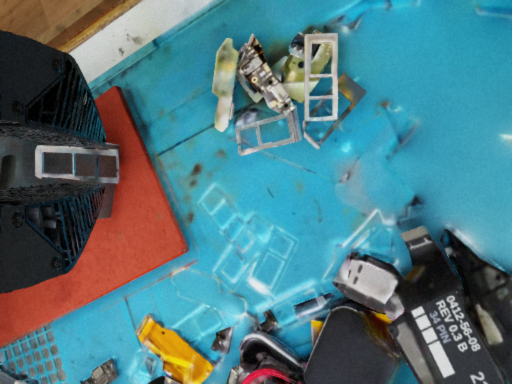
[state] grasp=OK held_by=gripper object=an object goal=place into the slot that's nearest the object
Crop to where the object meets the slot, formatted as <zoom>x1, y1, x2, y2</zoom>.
<zoom>0, 100, 170, 270</zoom>
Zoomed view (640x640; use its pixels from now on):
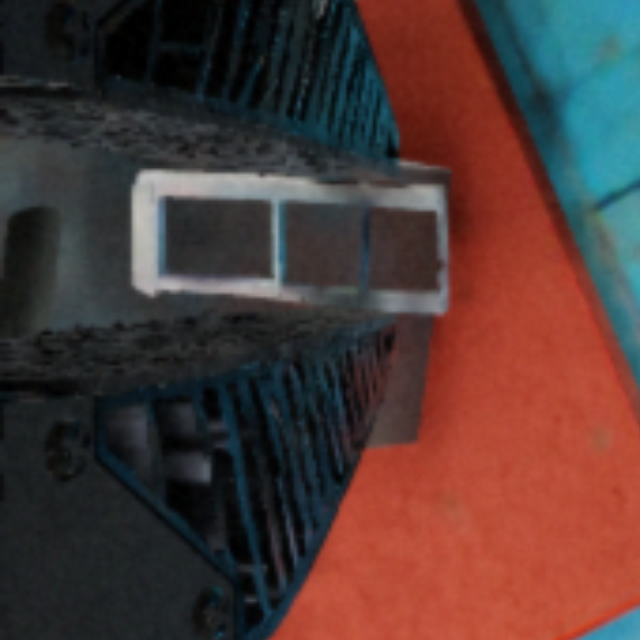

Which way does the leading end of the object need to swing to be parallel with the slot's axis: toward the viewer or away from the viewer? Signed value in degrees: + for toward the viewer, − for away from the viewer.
-19.1

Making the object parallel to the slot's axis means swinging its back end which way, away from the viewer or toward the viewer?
Toward

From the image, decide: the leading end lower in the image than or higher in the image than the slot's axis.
Higher

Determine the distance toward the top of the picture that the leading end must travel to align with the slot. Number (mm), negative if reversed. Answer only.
-9.3

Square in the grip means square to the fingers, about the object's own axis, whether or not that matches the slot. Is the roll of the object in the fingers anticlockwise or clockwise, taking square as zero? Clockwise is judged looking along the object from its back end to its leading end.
Anticlockwise

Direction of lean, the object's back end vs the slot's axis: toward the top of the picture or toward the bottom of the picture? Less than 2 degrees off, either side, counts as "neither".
Up

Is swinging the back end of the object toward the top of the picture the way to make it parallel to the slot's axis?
No

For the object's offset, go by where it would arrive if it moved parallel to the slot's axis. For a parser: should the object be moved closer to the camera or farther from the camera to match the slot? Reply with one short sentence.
It should be moved closer to the camera.

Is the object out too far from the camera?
Yes

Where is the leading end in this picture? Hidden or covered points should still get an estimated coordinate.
x=135, y=229

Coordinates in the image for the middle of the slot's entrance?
x=28, y=289

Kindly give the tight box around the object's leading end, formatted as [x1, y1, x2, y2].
[129, 171, 141, 290]

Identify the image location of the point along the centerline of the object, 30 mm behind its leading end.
x=391, y=247

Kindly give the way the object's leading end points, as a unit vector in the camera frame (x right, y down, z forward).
[-1.00, -0.07, 0.07]

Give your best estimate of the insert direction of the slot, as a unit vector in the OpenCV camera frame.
[-0.90, -0.19, 0.40]

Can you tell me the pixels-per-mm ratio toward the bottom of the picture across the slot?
9.0

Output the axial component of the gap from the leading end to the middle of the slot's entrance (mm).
5.6 mm

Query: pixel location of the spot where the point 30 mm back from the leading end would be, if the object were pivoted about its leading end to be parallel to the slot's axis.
x=333, y=275

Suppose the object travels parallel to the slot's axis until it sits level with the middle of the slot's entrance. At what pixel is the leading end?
x=100, y=221

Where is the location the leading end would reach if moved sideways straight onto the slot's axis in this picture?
x=63, y=298
